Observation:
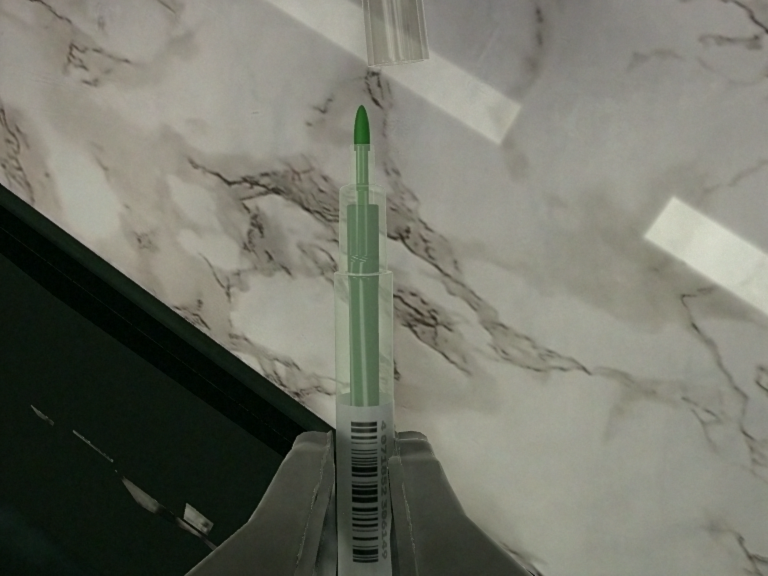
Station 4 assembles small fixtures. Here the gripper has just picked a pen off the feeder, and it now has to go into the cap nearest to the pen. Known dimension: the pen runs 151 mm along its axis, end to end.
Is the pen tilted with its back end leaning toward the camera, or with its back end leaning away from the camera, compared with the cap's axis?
Toward
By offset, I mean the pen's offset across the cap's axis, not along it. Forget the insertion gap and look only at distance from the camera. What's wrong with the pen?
Too close to the camera.
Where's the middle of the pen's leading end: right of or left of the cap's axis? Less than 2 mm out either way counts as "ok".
Left
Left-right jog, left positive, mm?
-6.8 mm
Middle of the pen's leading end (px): (361, 104)
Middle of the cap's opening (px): (398, 63)
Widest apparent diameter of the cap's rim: 50 px
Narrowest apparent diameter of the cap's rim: 3 px
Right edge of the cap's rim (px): (424, 60)
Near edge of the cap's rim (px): (399, 61)
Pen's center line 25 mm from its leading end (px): (363, 260)
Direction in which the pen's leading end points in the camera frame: [-0.01, -0.99, -0.14]
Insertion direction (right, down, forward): [-0.11, -0.97, -0.20]
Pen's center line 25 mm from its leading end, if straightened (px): (379, 258)
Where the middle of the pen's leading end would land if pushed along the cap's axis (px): (356, 65)
